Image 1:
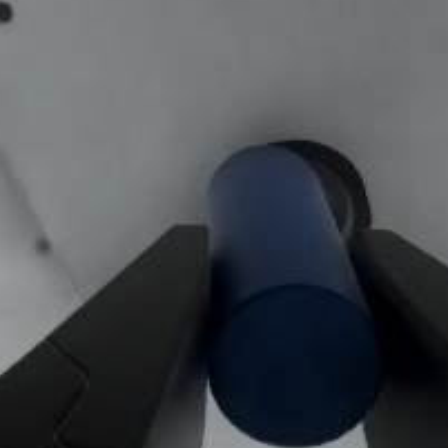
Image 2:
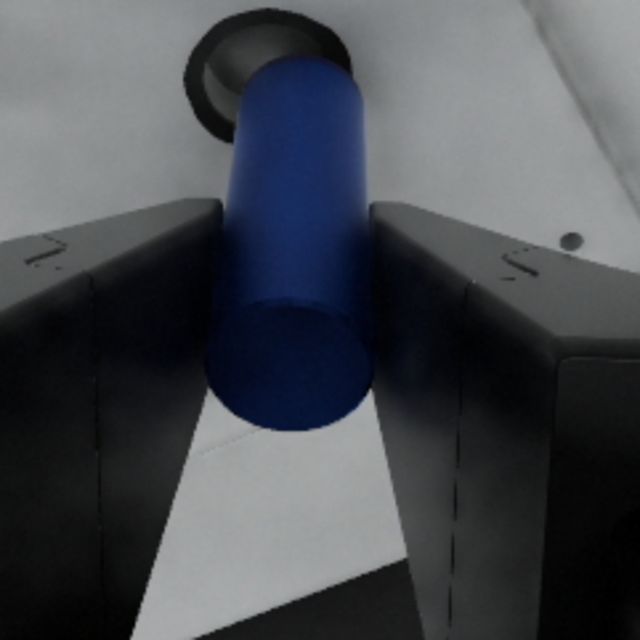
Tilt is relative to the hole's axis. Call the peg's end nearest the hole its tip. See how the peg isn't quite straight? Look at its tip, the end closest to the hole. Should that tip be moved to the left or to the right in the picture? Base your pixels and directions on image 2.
Left
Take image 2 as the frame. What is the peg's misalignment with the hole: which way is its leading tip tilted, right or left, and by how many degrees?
Right, 3 degrees
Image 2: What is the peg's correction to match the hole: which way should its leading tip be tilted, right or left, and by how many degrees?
Left, 3 degrees
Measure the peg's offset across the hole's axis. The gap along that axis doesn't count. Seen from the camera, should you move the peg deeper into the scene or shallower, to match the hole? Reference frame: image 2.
Shallower
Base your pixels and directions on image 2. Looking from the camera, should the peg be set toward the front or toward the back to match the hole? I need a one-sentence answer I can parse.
It should be set toward the front.
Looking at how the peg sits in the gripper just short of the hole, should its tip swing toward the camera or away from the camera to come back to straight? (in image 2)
Its tip should swing 5° toward the camera.
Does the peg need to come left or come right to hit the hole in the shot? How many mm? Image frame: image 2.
Left, 4 mm
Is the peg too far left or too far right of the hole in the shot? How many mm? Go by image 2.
Right, 4 mm
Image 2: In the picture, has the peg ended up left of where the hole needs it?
No
